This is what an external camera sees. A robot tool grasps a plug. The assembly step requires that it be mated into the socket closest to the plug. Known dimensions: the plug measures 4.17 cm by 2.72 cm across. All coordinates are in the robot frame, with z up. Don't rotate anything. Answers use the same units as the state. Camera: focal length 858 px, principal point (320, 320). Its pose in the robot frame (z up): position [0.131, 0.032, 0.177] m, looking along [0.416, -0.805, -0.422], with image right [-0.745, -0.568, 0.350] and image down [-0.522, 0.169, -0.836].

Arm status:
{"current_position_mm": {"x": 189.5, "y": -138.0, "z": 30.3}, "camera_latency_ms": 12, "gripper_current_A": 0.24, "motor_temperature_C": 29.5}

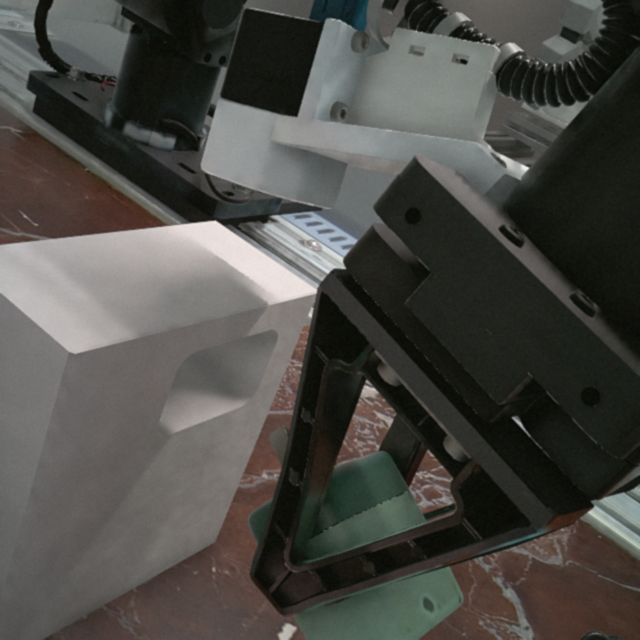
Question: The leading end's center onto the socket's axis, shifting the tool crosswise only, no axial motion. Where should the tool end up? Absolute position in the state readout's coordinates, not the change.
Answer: {"x": 189.5, "y": -138.5, "z": 27.6}
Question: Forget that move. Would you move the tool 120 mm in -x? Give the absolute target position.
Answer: {"x": 69.5, "y": -138.0, "z": 30.3}
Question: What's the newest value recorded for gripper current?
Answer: 0.24 A
